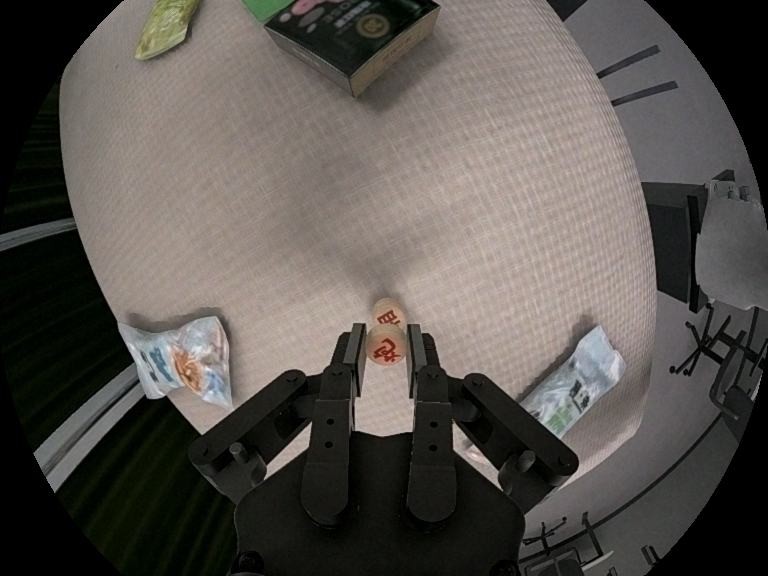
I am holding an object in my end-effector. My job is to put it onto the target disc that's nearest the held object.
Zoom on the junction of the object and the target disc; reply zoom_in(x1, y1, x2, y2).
zoom_in(340, 270, 440, 370)
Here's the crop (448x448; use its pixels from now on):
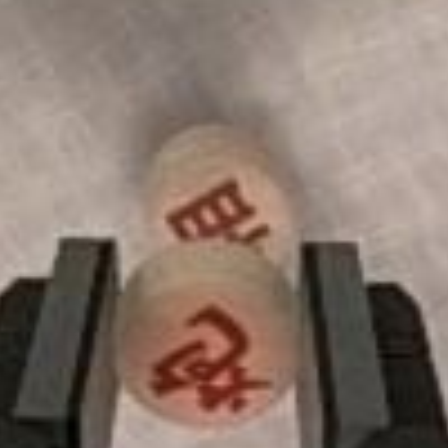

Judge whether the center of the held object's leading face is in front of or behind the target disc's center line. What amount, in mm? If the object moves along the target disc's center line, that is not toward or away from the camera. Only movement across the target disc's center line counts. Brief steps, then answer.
Leading end at (208, 311), target disc at (220, 232)
Gap along the axis ≈ 35.6 mm
Pushed straight on, it lands at (211, 203)
Its miss has a component of 29.0 px toward the viewer
Scale that way ≈ 5.79 px/mm
Offset = 29.0 / 5.79 = 5.0 mm
Answer: 5.0 mm in front
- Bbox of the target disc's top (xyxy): [148, 164, 293, 297]
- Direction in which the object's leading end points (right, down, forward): [0.03, -0.38, 0.92]
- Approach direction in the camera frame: [0.02, -0.30, 0.95]
